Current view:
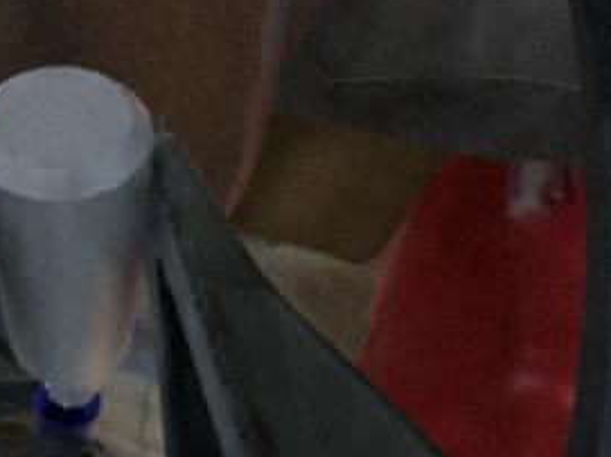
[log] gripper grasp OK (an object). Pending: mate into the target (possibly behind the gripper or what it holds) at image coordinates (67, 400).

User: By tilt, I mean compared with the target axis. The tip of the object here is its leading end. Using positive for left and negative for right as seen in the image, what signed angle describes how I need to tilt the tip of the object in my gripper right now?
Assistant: 5.0°

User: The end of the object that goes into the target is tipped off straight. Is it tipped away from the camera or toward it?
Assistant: away
